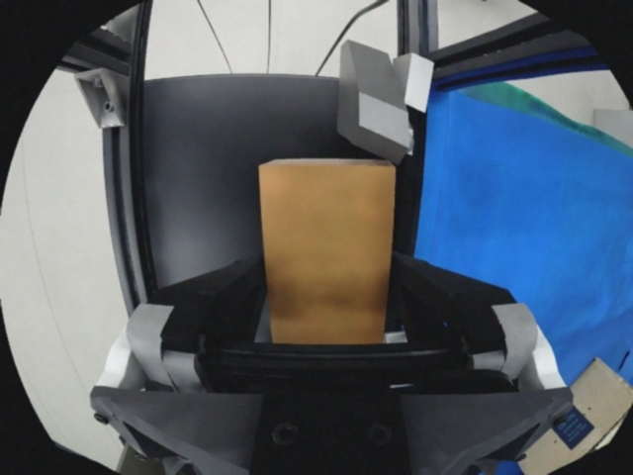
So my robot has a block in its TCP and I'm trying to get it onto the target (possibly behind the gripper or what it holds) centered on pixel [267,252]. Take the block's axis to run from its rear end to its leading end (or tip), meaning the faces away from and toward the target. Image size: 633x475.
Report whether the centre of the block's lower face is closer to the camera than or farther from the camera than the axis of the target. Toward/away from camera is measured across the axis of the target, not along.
closer
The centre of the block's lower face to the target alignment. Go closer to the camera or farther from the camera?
farther
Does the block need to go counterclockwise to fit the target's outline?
No
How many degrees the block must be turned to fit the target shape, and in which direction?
3° clockwise
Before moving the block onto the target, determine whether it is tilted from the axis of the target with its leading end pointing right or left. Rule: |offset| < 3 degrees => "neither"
right
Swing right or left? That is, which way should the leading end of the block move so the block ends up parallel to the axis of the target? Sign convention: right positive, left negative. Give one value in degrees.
-9
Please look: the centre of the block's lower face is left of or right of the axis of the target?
right
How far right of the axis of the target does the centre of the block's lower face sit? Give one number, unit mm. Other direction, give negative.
+39
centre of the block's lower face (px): [331, 250]
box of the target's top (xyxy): [144, 79, 399, 377]
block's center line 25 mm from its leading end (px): [332, 268]
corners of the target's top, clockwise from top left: [144, 79], [399, 82], [367, 374], [179, 377]
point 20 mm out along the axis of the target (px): [266, 265]
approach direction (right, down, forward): [-0.12, -0.31, 0.94]
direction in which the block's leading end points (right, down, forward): [0.03, -0.32, 0.95]
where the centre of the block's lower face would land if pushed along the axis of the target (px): [325, 238]
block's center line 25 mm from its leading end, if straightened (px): [339, 268]
